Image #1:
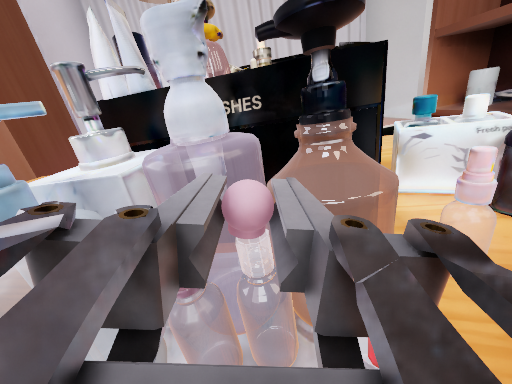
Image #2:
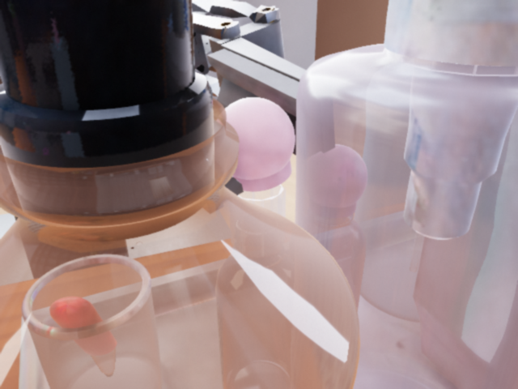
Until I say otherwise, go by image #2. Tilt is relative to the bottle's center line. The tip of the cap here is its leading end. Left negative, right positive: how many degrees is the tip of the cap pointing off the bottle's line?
12°

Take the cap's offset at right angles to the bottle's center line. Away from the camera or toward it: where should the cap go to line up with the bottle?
Toward it

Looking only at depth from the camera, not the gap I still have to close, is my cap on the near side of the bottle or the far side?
It's on the far side.

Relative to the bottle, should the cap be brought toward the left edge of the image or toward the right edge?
It should be brought toward the left edge.

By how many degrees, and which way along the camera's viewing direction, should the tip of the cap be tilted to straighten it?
6° toward the camera

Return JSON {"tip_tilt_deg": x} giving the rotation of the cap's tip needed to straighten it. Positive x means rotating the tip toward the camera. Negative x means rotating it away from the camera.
{"tip_tilt_deg": 6}

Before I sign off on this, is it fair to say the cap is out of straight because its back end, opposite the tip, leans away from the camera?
No
